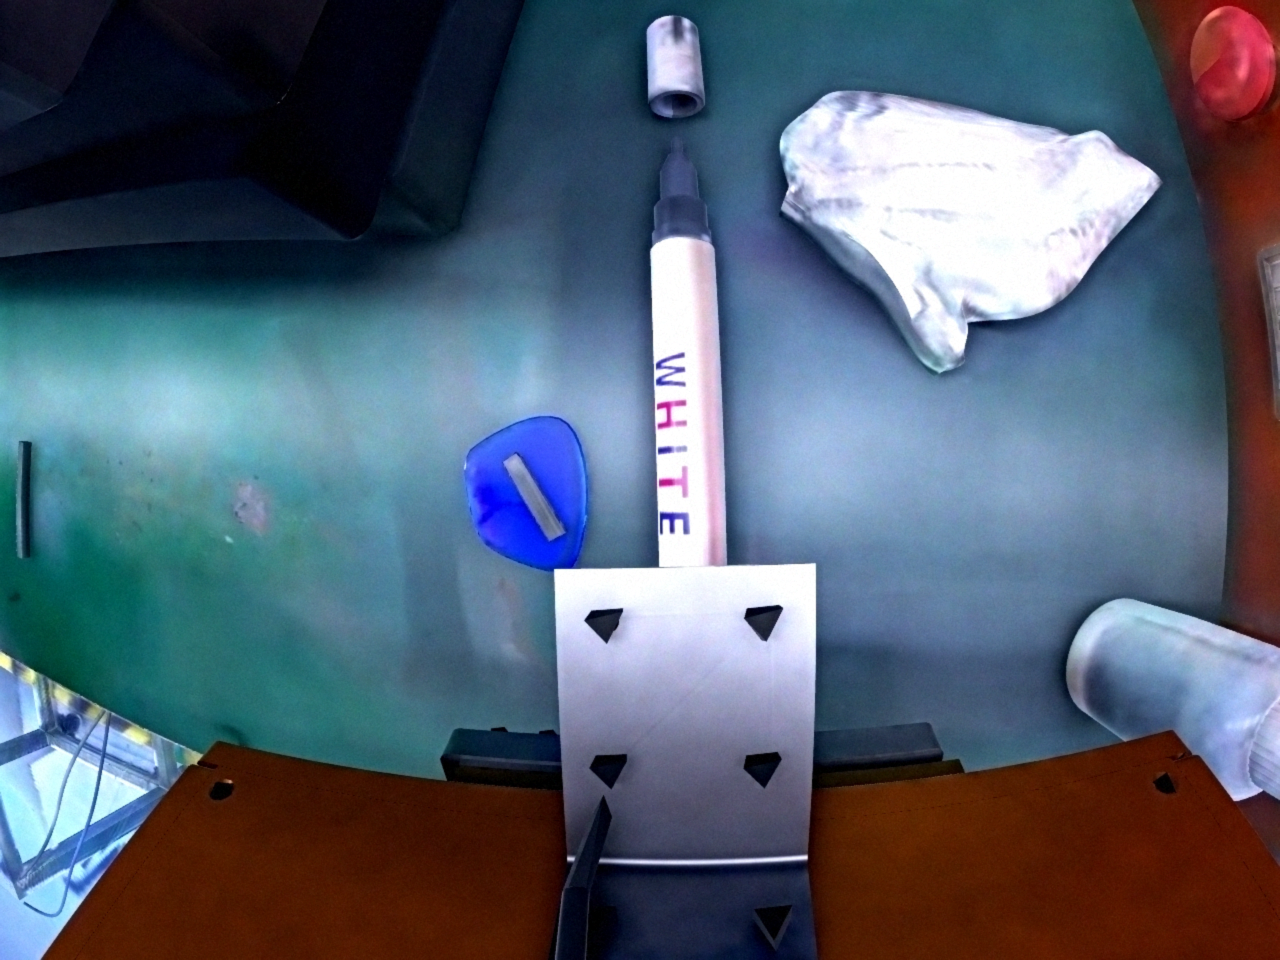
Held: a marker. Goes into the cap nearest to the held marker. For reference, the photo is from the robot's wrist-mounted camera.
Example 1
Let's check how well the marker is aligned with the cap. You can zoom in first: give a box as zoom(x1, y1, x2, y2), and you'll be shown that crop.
zoom(580, 60, 760, 240)
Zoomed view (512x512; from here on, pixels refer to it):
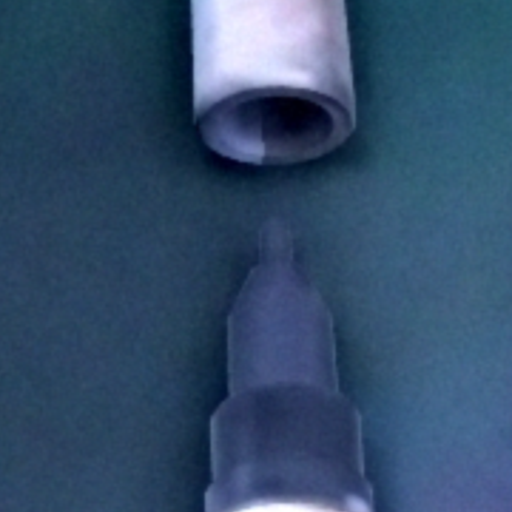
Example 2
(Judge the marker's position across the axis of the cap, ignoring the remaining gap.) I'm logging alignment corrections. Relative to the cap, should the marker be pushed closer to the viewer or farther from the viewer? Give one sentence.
It should be pushed closer to the viewer.
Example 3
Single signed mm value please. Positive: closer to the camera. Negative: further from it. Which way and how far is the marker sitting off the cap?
-2
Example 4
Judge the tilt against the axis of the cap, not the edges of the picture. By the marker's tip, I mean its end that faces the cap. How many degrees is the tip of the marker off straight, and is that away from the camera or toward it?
3°, away from the camera
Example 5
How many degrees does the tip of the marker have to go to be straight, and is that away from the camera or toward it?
3°, toward the camera
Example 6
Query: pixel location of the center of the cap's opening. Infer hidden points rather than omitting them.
(275, 126)
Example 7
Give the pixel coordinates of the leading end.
(274, 217)
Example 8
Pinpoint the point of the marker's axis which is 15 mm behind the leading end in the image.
(281, 350)
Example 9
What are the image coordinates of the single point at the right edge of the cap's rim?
(334, 124)
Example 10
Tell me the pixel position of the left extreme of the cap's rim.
(216, 129)
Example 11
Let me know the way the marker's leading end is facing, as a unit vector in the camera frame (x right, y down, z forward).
[-0.03, -1.00, 0.03]
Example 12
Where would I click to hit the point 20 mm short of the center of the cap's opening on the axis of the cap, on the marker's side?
(285, 302)
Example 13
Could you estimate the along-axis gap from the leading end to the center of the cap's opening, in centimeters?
1.0
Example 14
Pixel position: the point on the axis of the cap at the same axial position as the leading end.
(280, 208)
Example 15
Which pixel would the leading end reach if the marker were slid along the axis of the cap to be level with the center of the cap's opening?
(269, 136)
